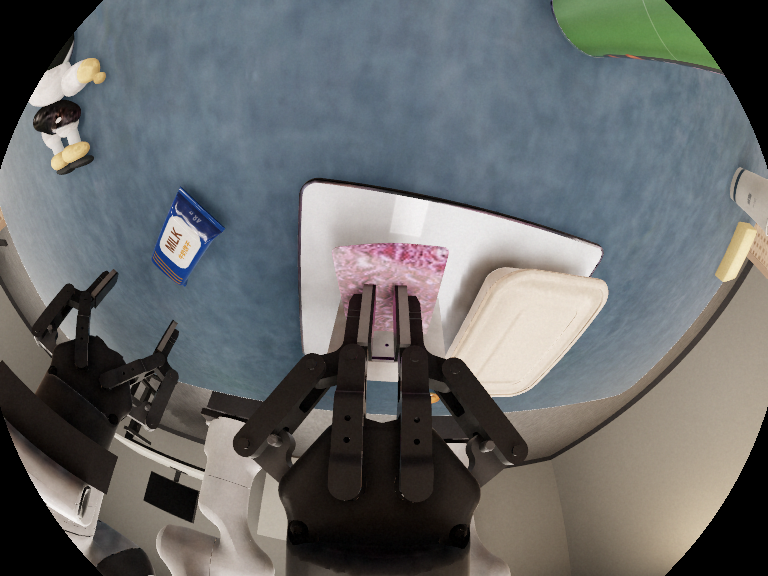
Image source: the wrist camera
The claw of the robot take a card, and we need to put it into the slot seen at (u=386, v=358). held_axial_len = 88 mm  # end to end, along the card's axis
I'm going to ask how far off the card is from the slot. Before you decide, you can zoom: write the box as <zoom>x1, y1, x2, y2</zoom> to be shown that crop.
<zoom>260, 170, 480, 390</zoom>
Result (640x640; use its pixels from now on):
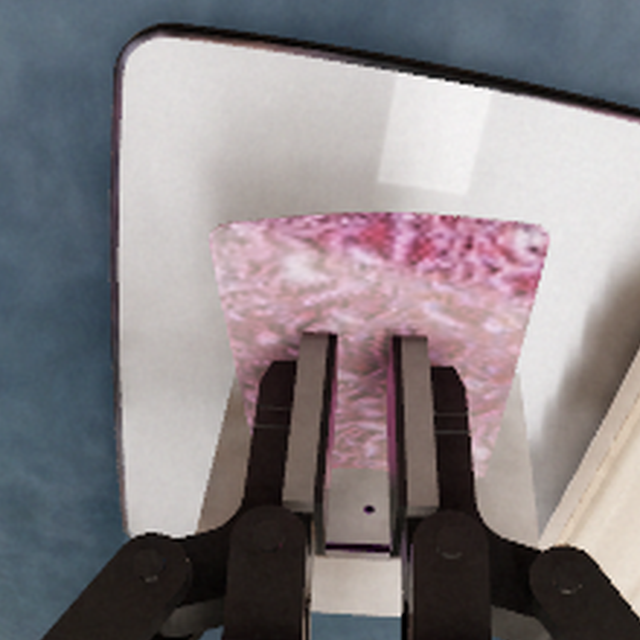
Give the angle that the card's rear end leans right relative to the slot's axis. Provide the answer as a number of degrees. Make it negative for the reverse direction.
0.1
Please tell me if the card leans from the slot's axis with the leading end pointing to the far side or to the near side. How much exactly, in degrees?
13.4 degrees to the far side
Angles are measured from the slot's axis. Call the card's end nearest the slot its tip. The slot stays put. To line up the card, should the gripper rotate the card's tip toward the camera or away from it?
Rotate the tip 13.4° toward the camera.
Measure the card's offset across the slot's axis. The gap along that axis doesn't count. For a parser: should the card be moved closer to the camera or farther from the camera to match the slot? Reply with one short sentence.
It should be moved closer to the camera.
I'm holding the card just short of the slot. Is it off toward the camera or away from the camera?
It's off away from the camera.
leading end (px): (371, 470)
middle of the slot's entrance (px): (366, 547)
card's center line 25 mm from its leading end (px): (373, 418)
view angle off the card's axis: 27.5 degrees
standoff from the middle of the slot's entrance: 21 mm
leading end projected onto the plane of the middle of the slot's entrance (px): (369, 521)
